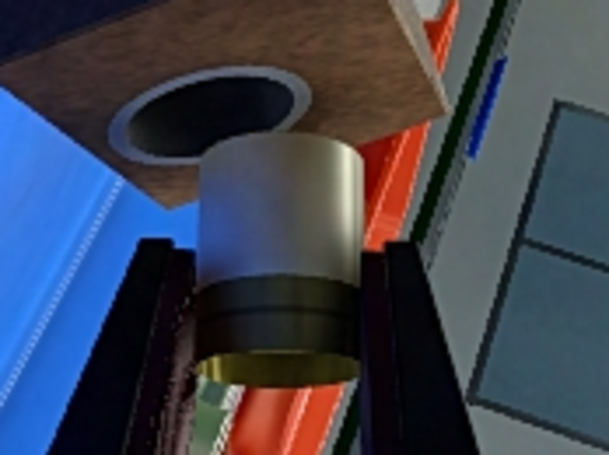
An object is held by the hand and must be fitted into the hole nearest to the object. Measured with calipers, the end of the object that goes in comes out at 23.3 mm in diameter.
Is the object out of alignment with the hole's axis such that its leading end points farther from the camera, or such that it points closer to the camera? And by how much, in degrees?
0°

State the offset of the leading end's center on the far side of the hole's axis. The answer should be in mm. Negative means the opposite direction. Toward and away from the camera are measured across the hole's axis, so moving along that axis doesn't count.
6.0

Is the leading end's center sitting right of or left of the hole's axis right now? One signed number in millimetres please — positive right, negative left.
8.2

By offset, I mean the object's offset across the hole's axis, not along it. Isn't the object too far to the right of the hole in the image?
Yes

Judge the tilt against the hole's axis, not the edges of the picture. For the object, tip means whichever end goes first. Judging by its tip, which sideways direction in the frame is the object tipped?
Right
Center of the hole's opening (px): [210, 118]
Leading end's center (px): [281, 162]
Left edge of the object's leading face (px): [199, 164]
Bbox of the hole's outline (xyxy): [125, 75, 294, 157]
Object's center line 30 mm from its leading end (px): [281, 370]
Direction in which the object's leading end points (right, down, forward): [0.01, -0.94, 0.35]
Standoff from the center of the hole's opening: 6.5 mm
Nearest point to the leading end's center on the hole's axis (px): [220, 160]
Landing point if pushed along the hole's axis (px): [270, 122]
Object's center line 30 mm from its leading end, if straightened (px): [332, 363]
